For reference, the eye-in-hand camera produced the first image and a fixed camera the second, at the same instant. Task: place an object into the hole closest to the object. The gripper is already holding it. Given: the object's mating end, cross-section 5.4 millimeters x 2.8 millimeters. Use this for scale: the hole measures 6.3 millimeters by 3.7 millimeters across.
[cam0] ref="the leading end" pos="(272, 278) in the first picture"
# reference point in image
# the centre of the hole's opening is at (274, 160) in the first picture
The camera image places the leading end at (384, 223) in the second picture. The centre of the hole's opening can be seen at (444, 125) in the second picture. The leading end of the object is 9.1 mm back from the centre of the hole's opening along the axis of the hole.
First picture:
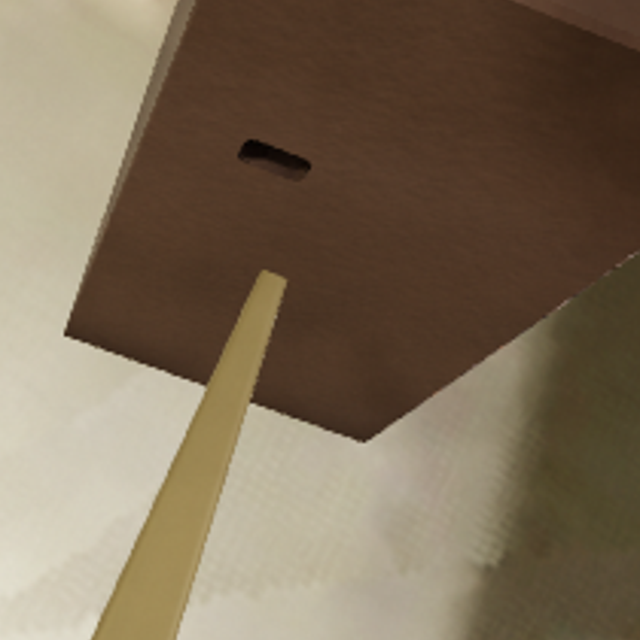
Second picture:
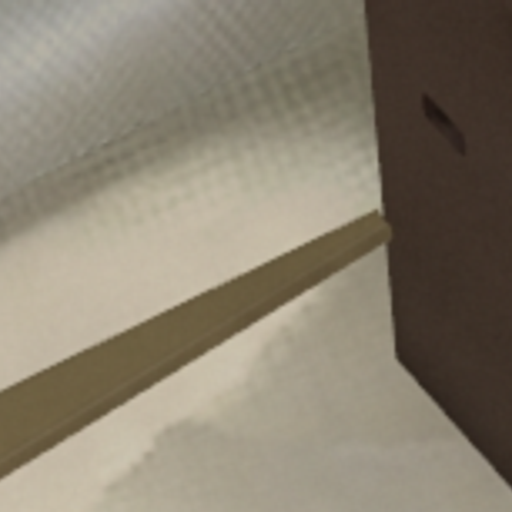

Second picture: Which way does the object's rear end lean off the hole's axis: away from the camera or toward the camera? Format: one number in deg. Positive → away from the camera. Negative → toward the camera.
+2
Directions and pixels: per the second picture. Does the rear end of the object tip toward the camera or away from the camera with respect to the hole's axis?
away
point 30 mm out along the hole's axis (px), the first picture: (181, 469)
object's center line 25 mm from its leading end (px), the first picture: (176, 529)
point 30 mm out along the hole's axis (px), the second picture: (163, 302)
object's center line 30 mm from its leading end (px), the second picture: (88, 385)
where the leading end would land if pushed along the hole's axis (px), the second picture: (468, 170)
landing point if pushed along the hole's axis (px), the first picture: (298, 191)
